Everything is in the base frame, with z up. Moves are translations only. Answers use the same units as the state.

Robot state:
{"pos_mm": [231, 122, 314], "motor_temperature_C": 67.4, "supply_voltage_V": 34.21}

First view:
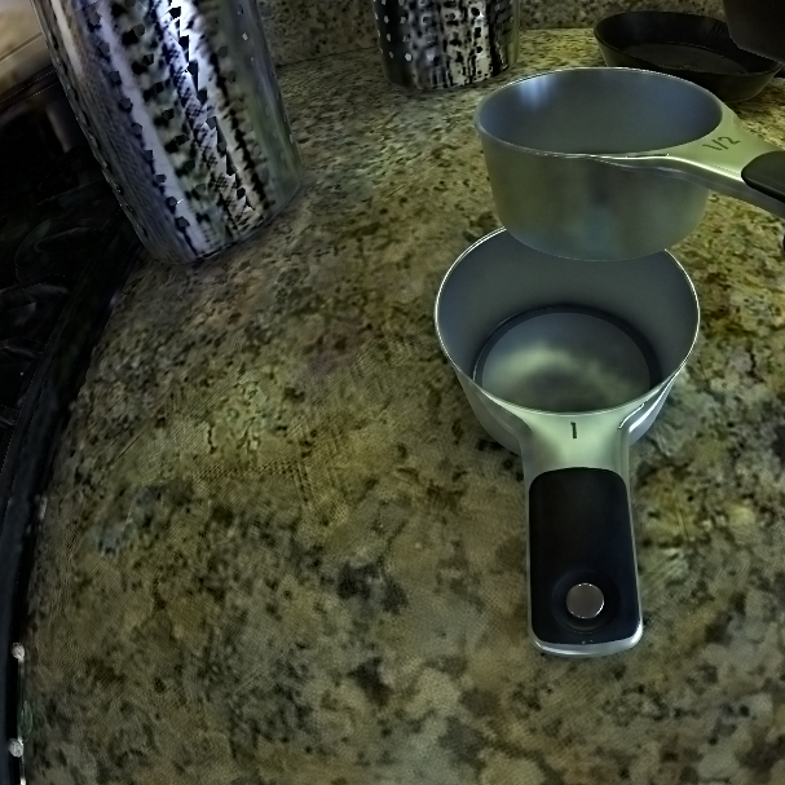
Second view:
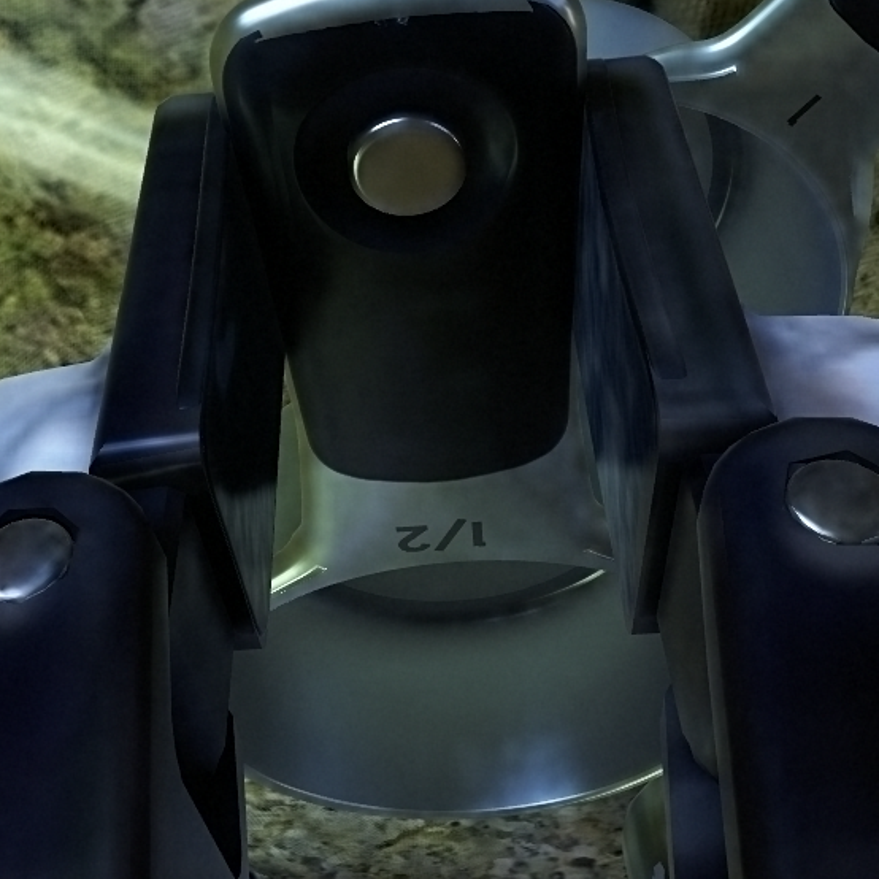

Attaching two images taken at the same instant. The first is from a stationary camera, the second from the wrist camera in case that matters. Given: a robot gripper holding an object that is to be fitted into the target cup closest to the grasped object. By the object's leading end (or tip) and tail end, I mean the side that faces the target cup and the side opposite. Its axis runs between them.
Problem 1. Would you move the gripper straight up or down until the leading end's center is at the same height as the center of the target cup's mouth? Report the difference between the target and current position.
[0, 0, -23]
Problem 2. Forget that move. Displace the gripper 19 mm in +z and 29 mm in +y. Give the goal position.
[231, 151, 333]
